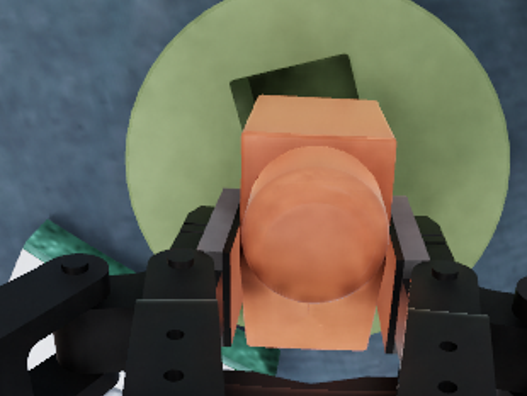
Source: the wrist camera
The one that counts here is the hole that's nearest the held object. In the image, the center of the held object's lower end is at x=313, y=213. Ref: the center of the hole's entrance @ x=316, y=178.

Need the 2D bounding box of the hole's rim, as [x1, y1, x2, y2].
[228, 52, 397, 288]
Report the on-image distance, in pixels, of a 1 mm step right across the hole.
3.5
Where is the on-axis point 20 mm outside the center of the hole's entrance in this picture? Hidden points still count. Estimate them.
x=314, y=205
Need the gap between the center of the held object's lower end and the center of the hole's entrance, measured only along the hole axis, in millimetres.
11.9 mm
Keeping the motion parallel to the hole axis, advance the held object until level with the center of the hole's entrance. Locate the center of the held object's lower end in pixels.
x=314, y=196
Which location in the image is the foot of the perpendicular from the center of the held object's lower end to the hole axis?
x=315, y=193
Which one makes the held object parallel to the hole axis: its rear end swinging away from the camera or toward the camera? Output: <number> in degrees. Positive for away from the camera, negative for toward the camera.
1
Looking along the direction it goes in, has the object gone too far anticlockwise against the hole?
No
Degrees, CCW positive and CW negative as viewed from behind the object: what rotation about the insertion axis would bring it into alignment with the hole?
16°
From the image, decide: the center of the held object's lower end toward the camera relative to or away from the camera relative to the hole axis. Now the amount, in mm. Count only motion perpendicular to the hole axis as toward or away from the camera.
Away, 5.6 mm
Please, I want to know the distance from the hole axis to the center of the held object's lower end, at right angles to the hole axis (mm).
5.6 mm
